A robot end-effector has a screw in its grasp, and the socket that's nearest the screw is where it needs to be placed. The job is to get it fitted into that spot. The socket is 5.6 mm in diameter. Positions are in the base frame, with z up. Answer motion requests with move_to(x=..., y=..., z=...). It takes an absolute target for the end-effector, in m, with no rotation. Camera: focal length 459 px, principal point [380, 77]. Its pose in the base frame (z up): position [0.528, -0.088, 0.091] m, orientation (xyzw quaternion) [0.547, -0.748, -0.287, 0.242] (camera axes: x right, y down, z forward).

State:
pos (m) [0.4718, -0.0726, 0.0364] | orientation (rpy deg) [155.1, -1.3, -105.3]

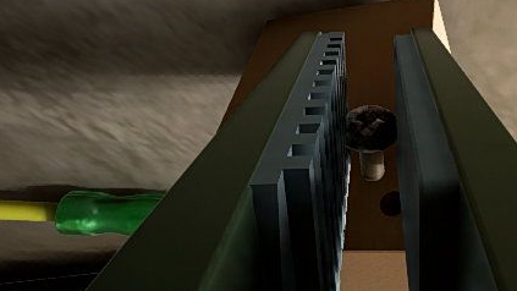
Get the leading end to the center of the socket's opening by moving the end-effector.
move_to(x=0.4565, y=-0.0723, z=0.0340)
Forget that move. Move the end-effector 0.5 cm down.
move_to(x=0.4718, y=-0.0726, z=0.0314)
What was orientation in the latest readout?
[155.1, -1.3, -105.3]
